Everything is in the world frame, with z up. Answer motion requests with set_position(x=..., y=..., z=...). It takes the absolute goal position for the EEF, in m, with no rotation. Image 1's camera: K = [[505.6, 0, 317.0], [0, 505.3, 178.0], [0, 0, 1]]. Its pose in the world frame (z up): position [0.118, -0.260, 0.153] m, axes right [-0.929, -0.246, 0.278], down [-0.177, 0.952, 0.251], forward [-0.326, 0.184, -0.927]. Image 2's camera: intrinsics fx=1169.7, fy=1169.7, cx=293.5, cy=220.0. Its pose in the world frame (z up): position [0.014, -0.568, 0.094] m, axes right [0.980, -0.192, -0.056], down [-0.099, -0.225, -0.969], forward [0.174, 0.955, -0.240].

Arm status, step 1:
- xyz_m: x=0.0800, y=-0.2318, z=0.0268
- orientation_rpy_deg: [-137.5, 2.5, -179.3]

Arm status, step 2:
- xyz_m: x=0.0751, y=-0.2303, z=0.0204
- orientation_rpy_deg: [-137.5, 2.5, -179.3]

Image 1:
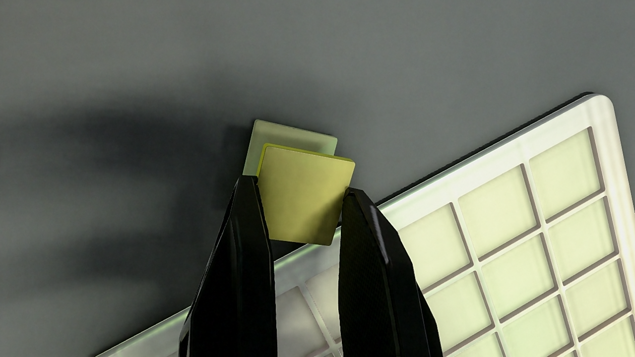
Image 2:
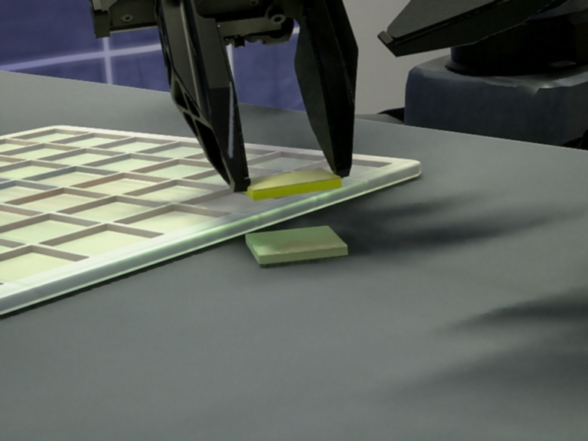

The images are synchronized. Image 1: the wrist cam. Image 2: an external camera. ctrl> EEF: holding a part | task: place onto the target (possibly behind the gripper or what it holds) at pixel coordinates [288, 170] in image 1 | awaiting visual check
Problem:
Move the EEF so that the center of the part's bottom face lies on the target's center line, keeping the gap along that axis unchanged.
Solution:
set_position(x=0.0752, y=-0.2338, z=0.0204)
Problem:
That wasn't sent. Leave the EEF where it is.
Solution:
set_position(x=0.0751, y=-0.2303, z=0.0204)
